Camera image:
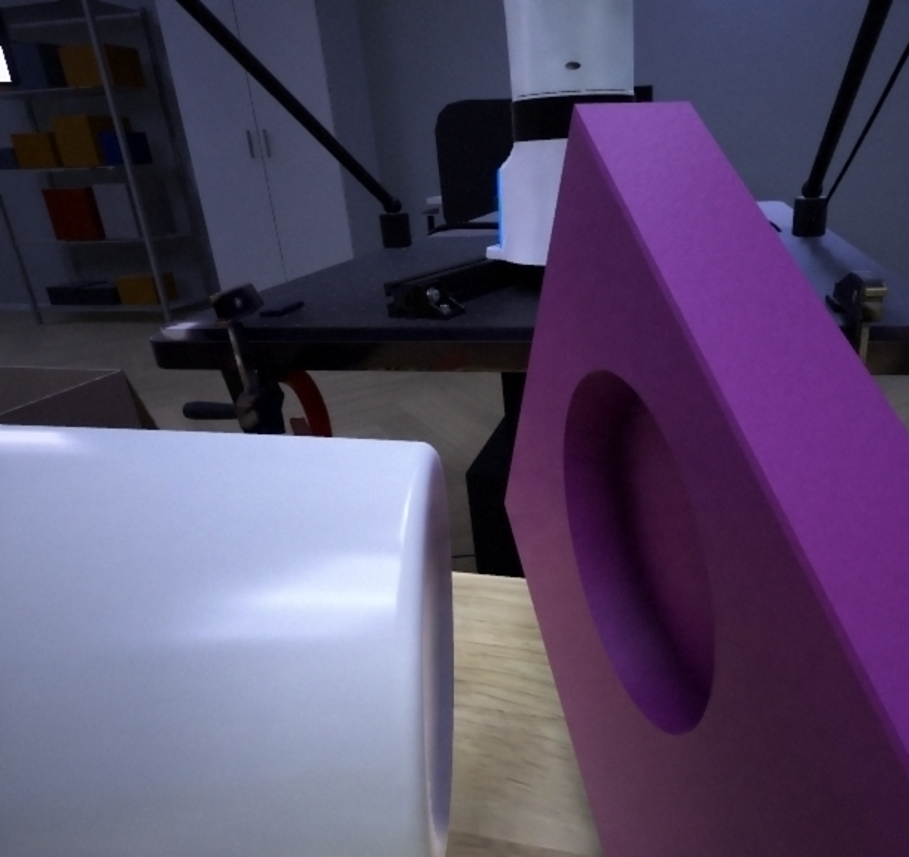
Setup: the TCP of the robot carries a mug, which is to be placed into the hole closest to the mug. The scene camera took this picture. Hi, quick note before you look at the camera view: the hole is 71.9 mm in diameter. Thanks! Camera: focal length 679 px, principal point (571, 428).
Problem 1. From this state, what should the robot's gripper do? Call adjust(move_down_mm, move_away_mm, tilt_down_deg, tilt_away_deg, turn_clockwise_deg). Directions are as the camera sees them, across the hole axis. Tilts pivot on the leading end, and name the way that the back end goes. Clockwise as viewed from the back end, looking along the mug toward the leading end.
adjust(-10.0, 10.8, 10, -9, 0)

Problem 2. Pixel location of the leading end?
(445, 647)

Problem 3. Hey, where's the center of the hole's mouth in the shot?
(621, 546)

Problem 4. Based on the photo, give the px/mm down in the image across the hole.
5.0

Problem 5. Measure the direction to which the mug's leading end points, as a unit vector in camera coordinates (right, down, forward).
[0.99, -0.03, 0.10]

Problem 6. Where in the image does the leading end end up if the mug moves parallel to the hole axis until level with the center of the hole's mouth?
(653, 593)

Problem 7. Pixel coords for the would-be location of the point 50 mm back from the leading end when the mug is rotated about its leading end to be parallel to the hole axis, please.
(101, 735)

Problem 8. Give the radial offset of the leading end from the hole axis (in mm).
14.7 mm
